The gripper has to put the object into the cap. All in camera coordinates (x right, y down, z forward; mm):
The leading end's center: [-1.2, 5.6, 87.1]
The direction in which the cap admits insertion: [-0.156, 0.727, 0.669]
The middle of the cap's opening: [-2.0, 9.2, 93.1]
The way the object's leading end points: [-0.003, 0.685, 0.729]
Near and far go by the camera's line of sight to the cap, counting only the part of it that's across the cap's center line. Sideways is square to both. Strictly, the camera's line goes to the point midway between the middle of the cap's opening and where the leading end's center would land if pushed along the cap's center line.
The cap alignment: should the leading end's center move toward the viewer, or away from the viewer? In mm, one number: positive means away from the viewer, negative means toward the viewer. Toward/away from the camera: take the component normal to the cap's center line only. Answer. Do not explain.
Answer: +2.0

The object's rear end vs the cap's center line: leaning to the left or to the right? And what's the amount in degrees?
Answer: 8° left

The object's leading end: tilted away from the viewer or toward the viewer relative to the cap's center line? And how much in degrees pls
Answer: 5° away
